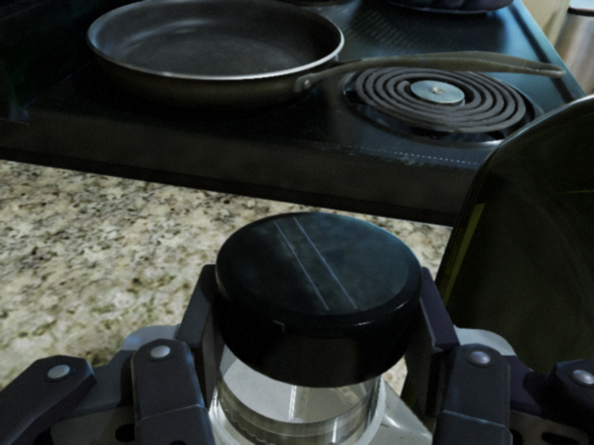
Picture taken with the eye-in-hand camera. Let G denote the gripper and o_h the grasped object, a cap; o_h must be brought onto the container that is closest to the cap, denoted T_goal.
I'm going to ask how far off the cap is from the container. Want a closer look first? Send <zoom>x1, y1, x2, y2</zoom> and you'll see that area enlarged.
<zoom>200, 105, 540, 445</zoom>
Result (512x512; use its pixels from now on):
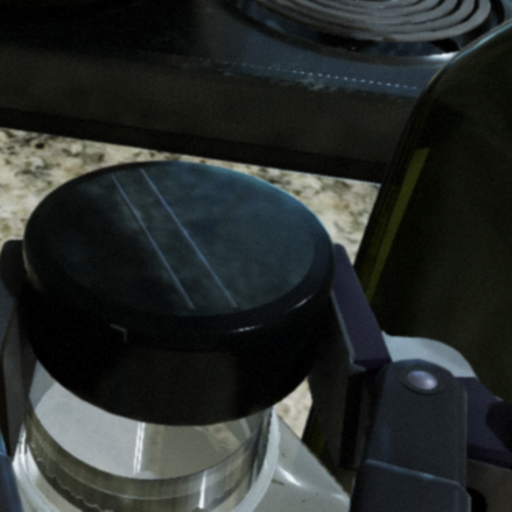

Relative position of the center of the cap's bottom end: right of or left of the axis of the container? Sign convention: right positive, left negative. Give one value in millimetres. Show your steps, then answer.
Bottom at (172, 315), container at (147, 366)
Gap along the axis ≈ 8.9 mm
Pushed straight on, it lands at (169, 346)
Its miss has a component of 19.3 px right
Scale that way ≈ 5.17 px/mm
Offset = 19.3 / 5.17 = 3.7 mm
Answer: 3.7

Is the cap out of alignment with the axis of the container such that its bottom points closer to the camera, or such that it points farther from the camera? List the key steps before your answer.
If it were straight, the cap would be seen about 41° from end-on
It's seen about 50° from end-on
Its rear end leans 50 - 41 = 9° farther from the camera, so its bottom points closer to the camera
Answer: closer

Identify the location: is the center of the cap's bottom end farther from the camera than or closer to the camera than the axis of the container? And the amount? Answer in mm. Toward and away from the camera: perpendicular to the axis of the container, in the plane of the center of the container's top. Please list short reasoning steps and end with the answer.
Bottom at (172, 315), container at (147, 366)
Gap along the axis ≈ 8.9 mm
Pushed straight on, it lands at (169, 346)
Its miss has a component of 22.6 px farther from the camera
Scale that way ≈ 4.17 px/mm
Offset = 22.6 / 4.17 = 5.4 mm
Answer: 5.4 mm farther
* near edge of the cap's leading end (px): (163, 428)
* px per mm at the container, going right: 5.2
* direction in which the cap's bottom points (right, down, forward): [-0.05, 0.87, 0.49]
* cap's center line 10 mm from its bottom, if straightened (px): (176, 278)
